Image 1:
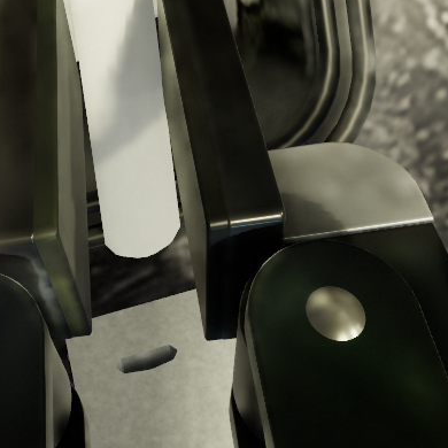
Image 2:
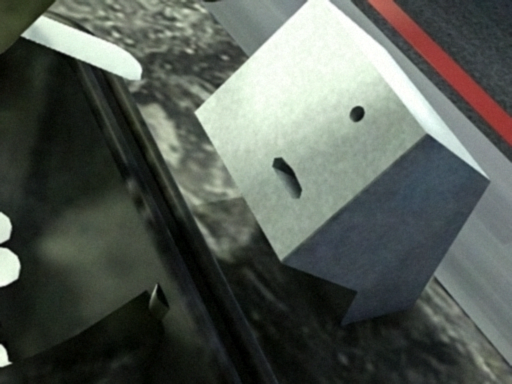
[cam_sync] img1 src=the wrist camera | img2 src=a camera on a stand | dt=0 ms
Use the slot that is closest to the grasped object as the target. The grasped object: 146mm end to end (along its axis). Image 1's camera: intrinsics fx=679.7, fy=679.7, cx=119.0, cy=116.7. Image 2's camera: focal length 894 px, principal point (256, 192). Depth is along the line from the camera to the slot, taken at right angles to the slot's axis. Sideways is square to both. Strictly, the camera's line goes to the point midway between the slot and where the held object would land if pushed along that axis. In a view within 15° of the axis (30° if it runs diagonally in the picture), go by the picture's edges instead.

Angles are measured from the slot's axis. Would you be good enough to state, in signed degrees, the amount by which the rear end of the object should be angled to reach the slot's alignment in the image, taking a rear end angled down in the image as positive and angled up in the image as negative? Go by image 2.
-7°
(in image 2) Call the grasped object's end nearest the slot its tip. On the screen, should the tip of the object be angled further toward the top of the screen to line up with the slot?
No
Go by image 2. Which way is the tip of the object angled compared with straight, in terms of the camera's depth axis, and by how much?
Toward the camera, 4°
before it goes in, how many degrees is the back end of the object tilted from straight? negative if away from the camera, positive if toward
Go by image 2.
-4°
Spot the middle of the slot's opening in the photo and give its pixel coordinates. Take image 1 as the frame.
(147, 360)
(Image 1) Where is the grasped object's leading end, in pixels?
(146, 253)
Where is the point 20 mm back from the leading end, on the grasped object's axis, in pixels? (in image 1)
(133, 177)
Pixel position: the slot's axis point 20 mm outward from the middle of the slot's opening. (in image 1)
(139, 330)
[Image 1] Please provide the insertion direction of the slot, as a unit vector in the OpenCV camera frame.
[0.12, 0.62, 0.78]
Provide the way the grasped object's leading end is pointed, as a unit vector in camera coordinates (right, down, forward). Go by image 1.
[0.13, 0.72, 0.68]
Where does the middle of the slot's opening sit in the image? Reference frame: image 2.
(287, 176)
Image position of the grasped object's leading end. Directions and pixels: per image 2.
(138, 67)
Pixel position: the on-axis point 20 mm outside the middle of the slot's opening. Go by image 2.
(247, 156)
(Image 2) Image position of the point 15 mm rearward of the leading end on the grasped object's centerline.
(85, 46)
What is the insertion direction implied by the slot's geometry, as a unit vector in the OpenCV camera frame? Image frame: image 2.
[0.57, 0.27, 0.78]
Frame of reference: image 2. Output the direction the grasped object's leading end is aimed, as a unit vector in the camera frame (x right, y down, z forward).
[0.67, 0.19, 0.72]
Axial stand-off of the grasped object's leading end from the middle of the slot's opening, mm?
66 mm
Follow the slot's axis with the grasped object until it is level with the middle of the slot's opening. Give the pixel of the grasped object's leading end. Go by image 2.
(294, 154)
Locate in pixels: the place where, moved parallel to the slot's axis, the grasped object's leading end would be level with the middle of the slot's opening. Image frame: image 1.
(169, 376)
